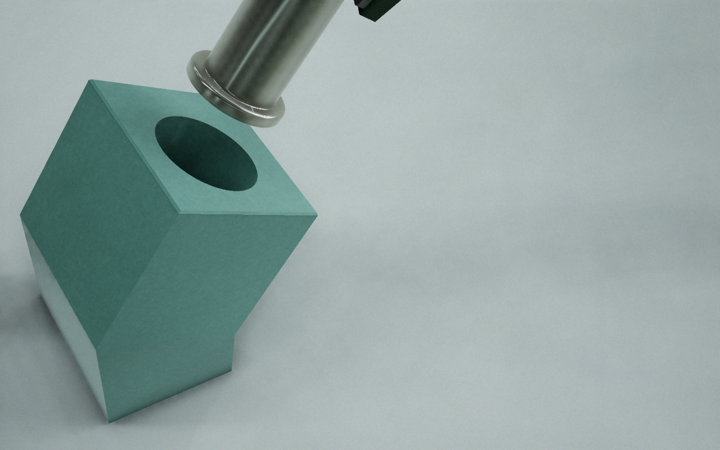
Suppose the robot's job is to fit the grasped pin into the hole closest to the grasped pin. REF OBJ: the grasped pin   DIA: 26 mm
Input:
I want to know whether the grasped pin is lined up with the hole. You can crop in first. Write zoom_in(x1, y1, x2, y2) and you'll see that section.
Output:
zoom_in(50, 0, 360, 310)
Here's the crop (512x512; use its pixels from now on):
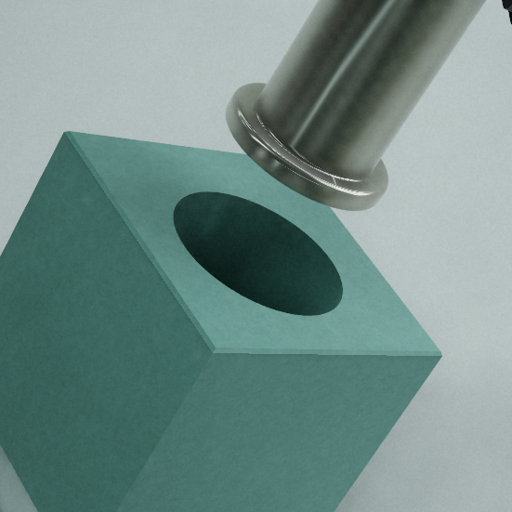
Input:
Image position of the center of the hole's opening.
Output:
(259, 252)
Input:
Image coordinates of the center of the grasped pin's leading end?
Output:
(302, 155)
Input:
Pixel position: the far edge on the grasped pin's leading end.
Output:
(320, 126)
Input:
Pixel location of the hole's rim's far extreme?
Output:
(281, 216)
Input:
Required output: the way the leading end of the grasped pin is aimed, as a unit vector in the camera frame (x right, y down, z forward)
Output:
[-0.55, 0.72, 0.43]
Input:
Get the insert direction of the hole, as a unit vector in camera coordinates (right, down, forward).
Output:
[-0.53, 0.72, 0.45]
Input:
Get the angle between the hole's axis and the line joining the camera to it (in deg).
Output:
61.9°
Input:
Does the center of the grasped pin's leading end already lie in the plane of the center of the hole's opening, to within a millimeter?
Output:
No
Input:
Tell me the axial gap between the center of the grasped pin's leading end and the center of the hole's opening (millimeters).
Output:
16.6 mm
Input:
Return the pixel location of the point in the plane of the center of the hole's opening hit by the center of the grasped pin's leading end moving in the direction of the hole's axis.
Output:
(251, 240)
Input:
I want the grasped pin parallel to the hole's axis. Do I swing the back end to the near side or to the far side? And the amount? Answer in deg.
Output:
Near side, 1.2°
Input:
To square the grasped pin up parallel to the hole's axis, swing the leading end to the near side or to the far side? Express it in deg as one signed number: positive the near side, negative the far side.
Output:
-1.2
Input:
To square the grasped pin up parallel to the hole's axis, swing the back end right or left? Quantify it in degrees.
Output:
Left, 1.5°
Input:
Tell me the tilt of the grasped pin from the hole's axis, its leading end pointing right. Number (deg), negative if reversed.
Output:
-1.5
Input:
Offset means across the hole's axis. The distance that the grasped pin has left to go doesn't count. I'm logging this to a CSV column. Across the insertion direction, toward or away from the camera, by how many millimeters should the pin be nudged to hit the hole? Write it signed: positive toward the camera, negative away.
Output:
1.7
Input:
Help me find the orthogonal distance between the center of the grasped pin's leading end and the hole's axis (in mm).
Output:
2.6 mm
